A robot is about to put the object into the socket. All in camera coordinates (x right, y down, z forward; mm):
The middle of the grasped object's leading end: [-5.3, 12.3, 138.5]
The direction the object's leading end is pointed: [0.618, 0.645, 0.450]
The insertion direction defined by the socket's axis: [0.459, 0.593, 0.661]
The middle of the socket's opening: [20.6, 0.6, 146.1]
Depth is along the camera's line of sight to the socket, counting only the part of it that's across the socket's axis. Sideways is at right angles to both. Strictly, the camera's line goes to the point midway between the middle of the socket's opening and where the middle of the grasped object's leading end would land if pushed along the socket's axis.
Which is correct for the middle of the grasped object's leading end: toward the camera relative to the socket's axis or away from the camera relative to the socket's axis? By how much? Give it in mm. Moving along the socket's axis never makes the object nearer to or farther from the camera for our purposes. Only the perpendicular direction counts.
Toward, 2.0 mm
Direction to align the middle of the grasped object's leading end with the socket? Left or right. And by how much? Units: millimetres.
Right, 27.6 mm
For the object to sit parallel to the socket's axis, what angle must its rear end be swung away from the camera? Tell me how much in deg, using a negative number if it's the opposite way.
-14
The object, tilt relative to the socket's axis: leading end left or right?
Right
